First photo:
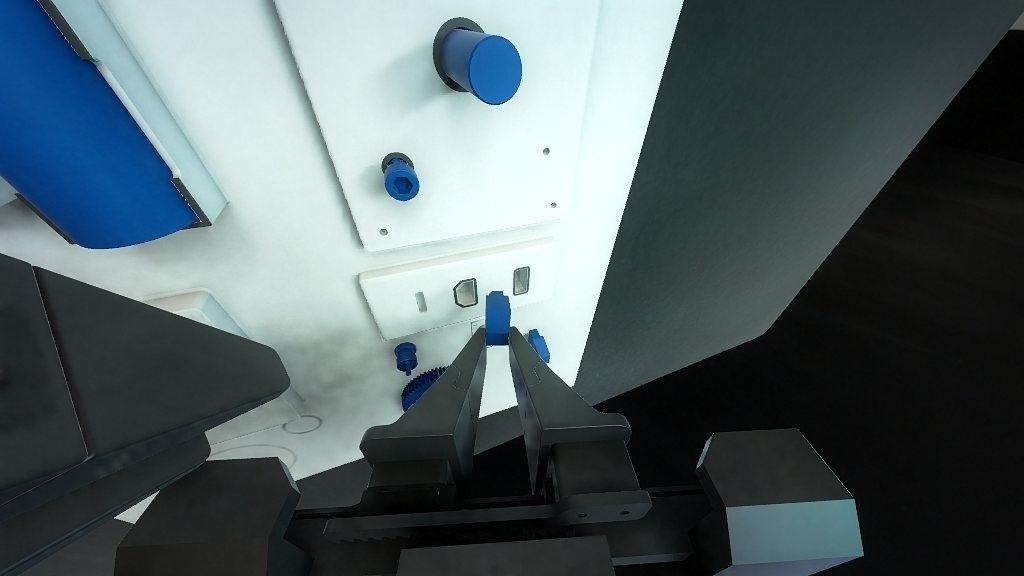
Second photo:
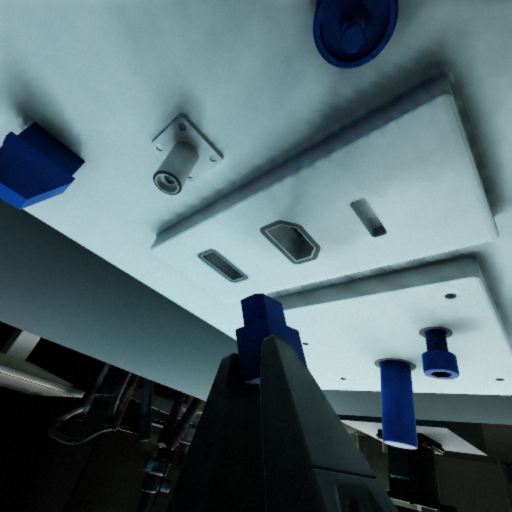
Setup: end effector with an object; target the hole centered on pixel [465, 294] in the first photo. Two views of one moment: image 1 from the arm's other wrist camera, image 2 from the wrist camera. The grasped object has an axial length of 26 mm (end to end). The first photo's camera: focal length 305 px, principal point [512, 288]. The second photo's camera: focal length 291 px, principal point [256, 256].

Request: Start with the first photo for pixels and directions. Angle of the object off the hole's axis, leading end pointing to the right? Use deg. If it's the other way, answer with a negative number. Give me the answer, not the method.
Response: 10
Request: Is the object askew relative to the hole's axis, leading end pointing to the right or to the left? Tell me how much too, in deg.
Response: 10° right
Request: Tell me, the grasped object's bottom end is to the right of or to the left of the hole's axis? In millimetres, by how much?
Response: 14.1 mm right
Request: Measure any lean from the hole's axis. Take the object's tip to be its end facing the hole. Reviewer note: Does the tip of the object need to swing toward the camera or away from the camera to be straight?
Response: The tip needs to swing 19° toward the camera.
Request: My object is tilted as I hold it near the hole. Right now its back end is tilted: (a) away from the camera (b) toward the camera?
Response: b
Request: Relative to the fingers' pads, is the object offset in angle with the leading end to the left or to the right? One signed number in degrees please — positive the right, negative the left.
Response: -3
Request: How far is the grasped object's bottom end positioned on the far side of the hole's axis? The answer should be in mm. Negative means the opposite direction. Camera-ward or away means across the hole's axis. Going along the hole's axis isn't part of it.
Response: -2.1
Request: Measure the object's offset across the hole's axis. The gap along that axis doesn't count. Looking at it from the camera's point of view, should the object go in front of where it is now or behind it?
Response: behind
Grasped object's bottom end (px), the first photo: [495, 303]
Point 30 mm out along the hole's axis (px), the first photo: [478, 329]
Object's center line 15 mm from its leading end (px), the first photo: [496, 316]
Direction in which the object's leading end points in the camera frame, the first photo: [-0.10, -0.43, 0.90]
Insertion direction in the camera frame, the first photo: [-0.34, -0.63, 0.70]
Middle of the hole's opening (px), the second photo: [293, 242]
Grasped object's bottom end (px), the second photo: [263, 302]
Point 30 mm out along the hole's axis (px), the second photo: [278, 319]
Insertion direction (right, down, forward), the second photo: [0.22, -0.78, 0.58]
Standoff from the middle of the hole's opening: 19.0 mm
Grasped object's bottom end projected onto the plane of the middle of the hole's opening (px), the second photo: [273, 260]
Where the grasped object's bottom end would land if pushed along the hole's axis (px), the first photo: [486, 283]
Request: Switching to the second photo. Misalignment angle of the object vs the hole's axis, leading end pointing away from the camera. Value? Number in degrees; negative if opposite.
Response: -2
